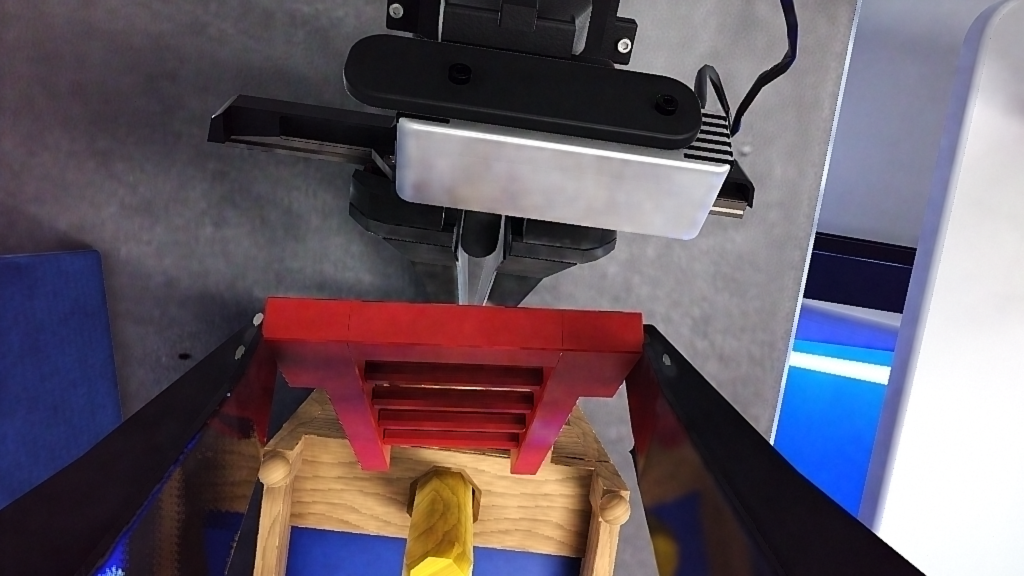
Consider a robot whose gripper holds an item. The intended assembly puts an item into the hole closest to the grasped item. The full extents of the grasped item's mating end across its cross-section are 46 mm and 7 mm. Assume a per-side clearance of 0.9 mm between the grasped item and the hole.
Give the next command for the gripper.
Tilt the item's tail end 30 deg away from the camera, pivoting on its leading end. Twist it 5 deg clockwise, as seen from its tail end. Then slide it straight in.

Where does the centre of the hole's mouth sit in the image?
(453, 435)

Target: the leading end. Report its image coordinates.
(450, 463)

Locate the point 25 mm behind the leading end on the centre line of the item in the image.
(451, 441)

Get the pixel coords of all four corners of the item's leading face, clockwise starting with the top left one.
(369, 452), (530, 456), (530, 474), (368, 470)

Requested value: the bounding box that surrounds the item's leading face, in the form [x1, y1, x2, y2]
[368, 452, 530, 474]

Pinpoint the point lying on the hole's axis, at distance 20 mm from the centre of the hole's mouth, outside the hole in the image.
(451, 455)

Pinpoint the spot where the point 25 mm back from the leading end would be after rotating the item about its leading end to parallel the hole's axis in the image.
(447, 496)

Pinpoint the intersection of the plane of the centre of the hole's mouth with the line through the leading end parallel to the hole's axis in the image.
(452, 436)
